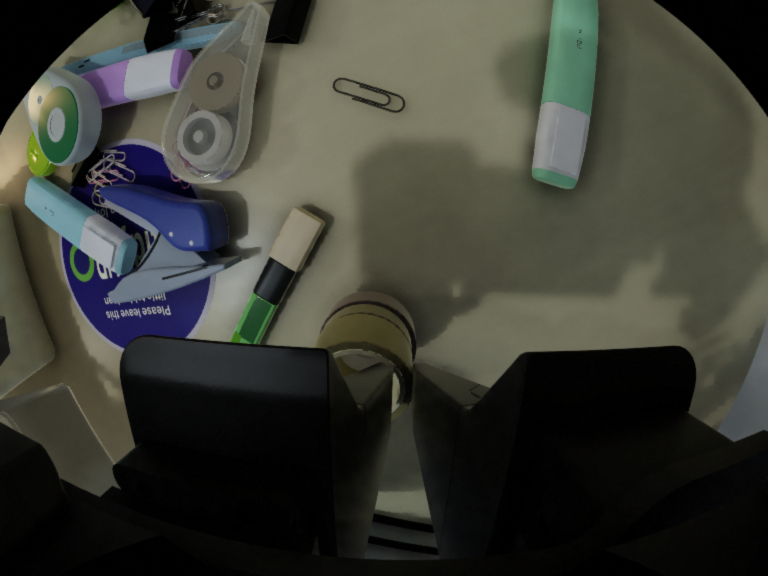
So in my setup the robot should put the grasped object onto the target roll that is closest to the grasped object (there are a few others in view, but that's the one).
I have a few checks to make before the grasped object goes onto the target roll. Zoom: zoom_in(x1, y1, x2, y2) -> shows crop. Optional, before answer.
zoom_in(230, 220, 460, 450)
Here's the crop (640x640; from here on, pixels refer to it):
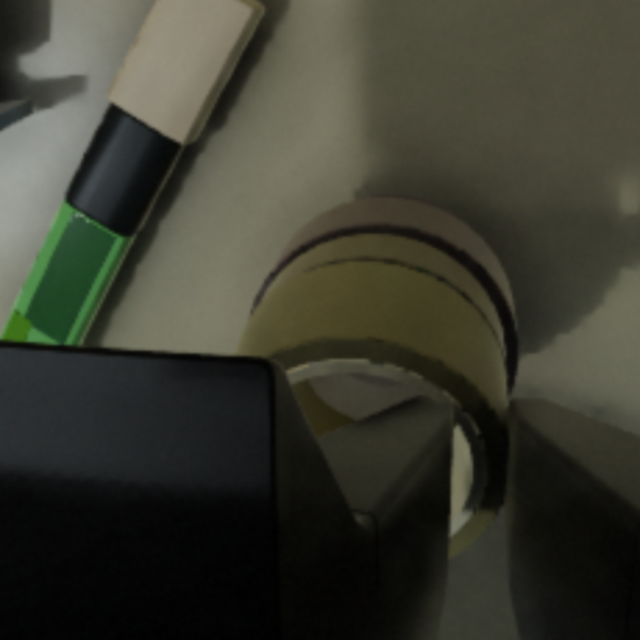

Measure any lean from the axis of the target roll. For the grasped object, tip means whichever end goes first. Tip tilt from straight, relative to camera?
7° toward the camera.

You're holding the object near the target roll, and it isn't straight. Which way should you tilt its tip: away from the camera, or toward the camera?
away

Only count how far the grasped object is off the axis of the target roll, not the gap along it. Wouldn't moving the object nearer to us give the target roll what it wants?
No

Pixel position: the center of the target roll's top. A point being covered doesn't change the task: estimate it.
(370, 387)

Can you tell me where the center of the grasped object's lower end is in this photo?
(369, 381)

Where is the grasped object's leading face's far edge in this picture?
(349, 485)

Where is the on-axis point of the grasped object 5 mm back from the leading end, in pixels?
(365, 404)

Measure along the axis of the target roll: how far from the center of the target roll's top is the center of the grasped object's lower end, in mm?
15 mm

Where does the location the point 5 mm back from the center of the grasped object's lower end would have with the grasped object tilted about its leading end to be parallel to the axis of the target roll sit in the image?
(365, 400)

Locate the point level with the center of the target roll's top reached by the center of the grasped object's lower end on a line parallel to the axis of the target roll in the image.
(378, 334)
